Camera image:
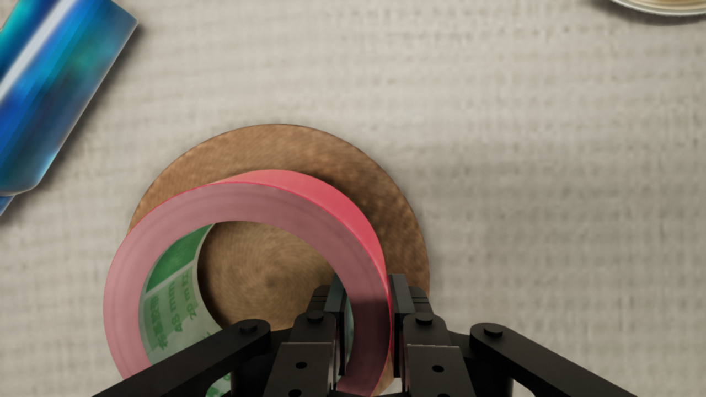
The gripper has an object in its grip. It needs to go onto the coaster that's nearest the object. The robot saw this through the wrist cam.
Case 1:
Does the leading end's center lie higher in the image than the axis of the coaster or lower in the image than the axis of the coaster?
Higher

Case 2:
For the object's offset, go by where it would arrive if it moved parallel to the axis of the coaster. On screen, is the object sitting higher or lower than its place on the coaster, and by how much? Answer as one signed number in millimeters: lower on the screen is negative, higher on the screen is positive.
+5 mm

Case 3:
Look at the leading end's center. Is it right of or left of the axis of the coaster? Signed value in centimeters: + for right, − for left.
0.5

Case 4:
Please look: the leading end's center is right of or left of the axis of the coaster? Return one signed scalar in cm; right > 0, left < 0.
0.5

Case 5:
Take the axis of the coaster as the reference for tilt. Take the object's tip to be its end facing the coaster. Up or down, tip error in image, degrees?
Up 7.3°

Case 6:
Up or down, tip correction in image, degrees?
Down 7.3°

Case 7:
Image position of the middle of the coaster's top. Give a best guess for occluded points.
(272, 281)

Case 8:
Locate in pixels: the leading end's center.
(276, 278)

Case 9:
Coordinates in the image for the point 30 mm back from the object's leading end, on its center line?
(258, 306)

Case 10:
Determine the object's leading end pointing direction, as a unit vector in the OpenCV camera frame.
[0.05, -0.16, 0.99]

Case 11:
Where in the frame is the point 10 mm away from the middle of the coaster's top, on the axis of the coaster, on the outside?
(267, 286)

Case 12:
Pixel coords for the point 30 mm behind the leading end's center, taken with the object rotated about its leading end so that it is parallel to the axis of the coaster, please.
(258, 297)

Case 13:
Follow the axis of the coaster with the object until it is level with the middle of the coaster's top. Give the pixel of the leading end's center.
(283, 271)
